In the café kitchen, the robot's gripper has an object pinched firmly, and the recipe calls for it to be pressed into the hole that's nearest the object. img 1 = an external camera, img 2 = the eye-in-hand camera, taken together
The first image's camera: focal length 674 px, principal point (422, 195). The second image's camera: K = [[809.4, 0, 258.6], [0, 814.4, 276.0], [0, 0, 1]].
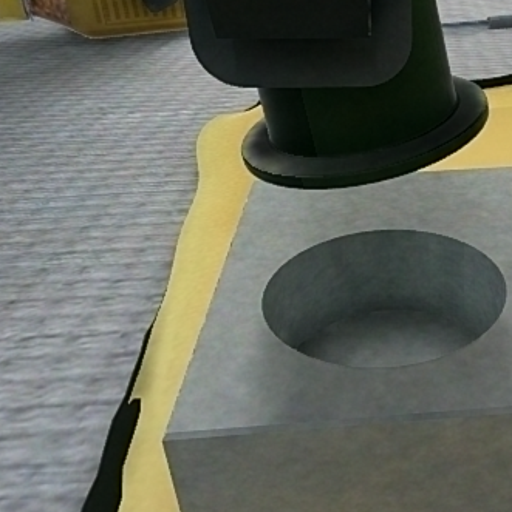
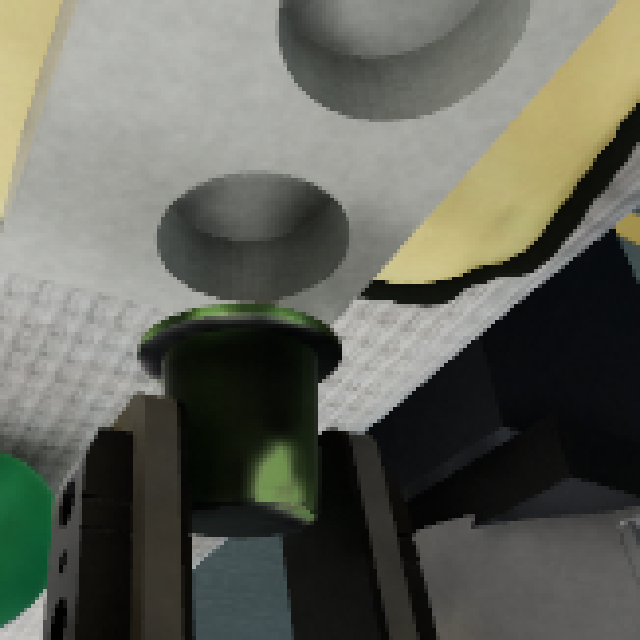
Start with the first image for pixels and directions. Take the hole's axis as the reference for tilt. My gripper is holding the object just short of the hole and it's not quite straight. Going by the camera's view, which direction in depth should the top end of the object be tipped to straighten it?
Away from the camera

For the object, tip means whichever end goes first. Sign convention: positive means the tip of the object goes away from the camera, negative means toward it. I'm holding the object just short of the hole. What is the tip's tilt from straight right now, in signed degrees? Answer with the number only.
2.5

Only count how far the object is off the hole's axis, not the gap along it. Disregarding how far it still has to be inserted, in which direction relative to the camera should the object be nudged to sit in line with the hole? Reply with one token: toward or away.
toward

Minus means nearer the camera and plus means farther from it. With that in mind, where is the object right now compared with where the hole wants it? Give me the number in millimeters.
+3 mm

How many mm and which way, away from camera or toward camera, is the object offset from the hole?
3 mm away from the camera.

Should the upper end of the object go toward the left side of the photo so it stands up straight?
No

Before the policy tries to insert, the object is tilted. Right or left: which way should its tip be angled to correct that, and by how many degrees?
Left, 8.7 degrees

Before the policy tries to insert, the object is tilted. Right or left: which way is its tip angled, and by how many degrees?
Right, 8.7 degrees

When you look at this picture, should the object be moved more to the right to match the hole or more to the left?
right

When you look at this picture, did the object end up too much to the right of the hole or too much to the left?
left

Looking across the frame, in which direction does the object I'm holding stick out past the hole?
To the left.
